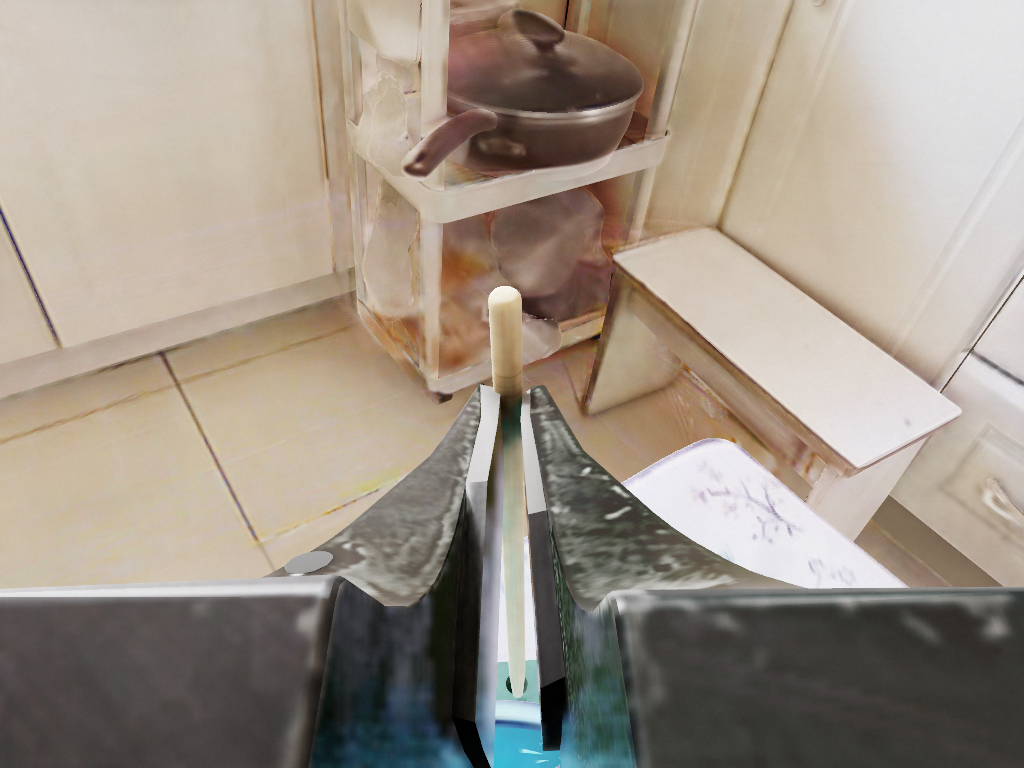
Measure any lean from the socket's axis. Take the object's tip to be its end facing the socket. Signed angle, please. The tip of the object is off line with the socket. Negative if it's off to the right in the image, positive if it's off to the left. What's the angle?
-5°

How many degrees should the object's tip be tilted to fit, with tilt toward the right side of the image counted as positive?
-5°

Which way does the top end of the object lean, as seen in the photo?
Left

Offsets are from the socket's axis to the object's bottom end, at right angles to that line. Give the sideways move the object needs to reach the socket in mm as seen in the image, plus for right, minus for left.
-1.1 mm

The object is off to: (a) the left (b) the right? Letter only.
b

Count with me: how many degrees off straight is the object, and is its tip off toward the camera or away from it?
5 degrees, away from the camera.

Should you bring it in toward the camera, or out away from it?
Out away from it

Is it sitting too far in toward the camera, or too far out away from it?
Too far in toward the camera

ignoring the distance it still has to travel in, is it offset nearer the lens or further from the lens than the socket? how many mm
nearer the lens, 4.4 mm
